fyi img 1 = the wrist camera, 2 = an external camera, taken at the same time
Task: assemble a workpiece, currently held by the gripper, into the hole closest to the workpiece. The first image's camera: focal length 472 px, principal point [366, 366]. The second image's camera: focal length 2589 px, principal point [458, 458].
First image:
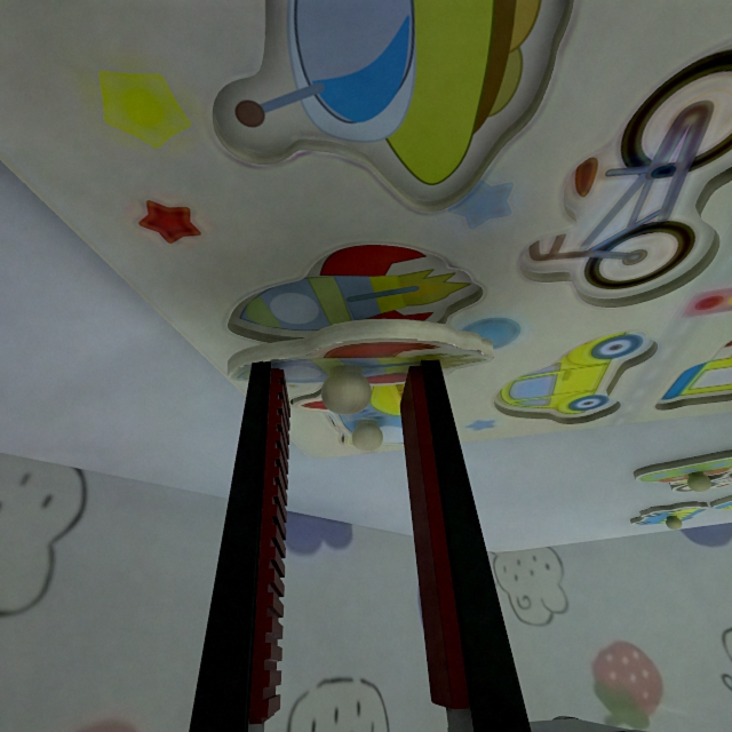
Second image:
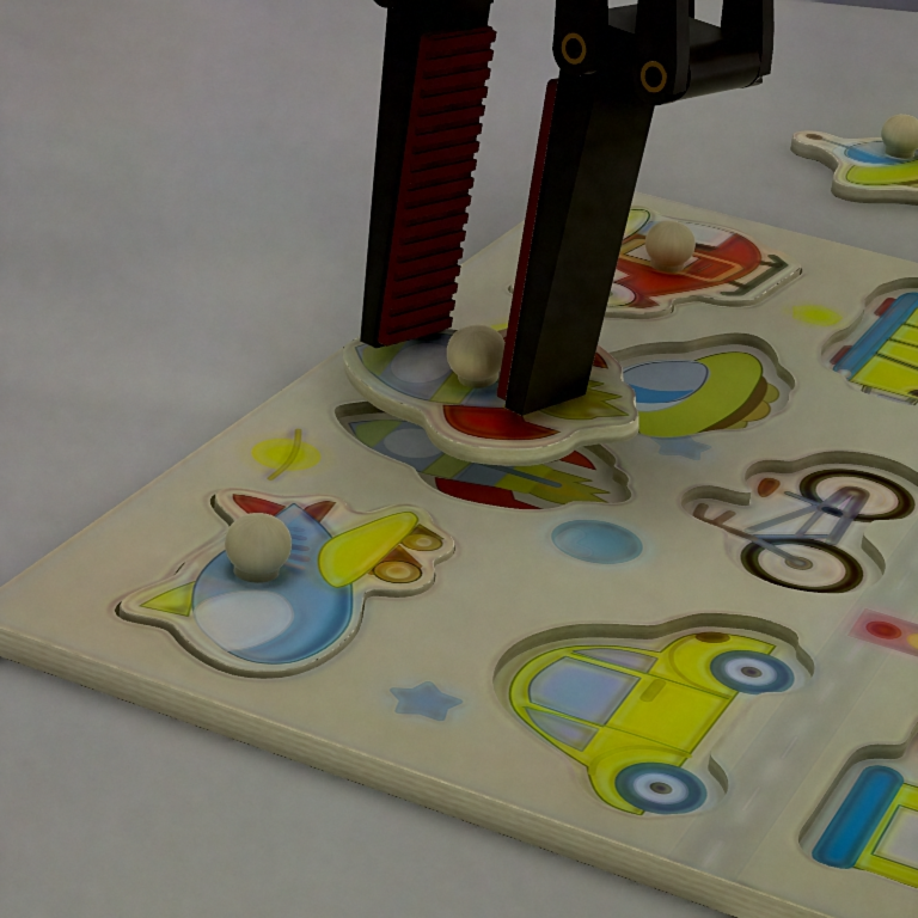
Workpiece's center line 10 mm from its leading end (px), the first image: [358, 388]
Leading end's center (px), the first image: [356, 351]
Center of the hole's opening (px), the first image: [353, 308]
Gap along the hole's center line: 13.8 mm
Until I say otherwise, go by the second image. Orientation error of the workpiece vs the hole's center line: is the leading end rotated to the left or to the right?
Right
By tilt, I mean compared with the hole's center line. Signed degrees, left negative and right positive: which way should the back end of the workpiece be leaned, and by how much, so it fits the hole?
+8°
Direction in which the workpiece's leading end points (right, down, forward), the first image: [-0.03, -0.97, 0.26]
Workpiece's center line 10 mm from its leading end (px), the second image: [490, 358]
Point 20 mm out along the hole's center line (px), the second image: [494, 368]
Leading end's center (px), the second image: [493, 395]
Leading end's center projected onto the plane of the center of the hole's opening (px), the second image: [487, 451]
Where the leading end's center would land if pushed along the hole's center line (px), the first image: [355, 308]
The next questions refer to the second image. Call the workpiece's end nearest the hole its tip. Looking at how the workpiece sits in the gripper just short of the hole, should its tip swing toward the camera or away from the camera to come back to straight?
Its tip should swing 12° toward the camera.
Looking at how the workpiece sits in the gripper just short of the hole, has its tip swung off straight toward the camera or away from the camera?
Its tip has swung 12° away from the camera.
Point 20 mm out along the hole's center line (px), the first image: [355, 372]
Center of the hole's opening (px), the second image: [485, 450]
